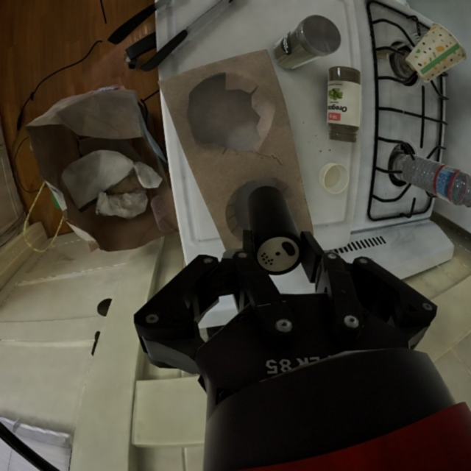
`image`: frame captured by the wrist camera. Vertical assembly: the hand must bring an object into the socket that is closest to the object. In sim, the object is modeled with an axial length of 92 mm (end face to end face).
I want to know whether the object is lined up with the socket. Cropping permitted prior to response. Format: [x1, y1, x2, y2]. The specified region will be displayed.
[180, 130, 350, 300]
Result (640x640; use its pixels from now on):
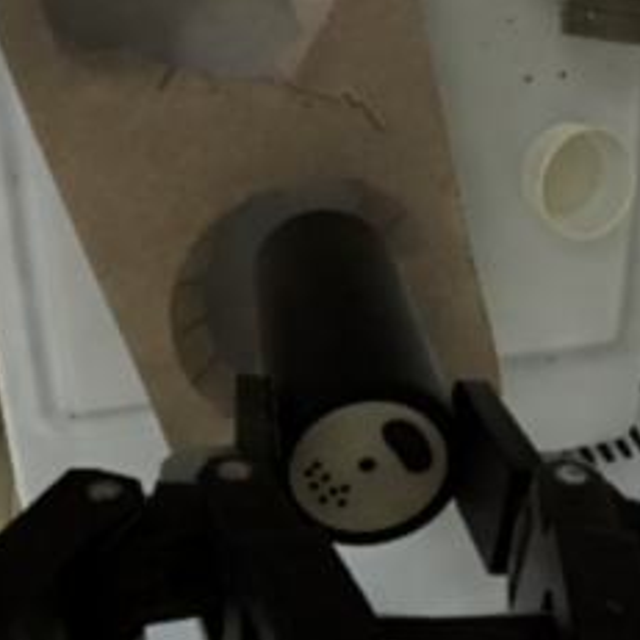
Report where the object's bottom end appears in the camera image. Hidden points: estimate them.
(323, 277)
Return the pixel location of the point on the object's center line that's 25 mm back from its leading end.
(333, 316)
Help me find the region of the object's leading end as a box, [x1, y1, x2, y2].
[250, 207, 396, 342]
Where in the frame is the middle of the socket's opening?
(314, 312)
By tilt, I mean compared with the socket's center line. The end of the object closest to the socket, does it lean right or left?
It leans right.
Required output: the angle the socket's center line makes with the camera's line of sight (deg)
27
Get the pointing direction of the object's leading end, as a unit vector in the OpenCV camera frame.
[0.02, -0.51, 0.86]
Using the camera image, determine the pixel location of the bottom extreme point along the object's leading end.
(319, 343)
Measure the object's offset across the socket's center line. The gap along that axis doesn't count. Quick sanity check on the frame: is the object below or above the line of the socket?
Above
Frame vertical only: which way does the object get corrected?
Toward the bottom
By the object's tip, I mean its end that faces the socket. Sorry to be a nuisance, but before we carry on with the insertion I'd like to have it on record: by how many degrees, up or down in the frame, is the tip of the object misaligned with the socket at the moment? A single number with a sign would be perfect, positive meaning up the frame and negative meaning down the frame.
+3°
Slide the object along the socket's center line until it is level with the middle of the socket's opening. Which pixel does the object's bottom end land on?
(317, 270)
